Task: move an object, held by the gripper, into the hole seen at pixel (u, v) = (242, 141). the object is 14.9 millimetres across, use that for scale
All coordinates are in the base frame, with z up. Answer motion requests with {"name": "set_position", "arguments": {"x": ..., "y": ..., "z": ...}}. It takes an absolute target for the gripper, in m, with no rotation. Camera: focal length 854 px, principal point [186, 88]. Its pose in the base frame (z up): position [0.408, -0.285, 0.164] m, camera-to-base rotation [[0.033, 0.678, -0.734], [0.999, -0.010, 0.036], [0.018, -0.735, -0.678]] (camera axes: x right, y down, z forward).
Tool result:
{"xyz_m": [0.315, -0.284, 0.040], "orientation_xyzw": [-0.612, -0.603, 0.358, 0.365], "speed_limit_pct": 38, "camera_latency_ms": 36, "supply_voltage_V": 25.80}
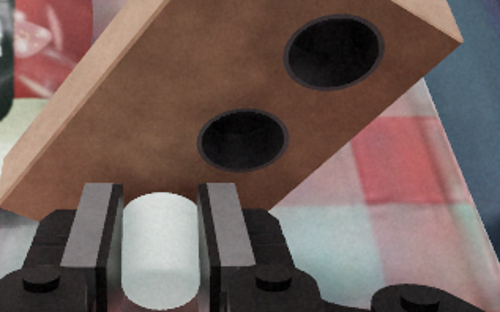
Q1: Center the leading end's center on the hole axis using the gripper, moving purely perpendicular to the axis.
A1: {"name": "set_position", "arguments": {"x": 0.315, "y": -0.268, "z": 0.047}}
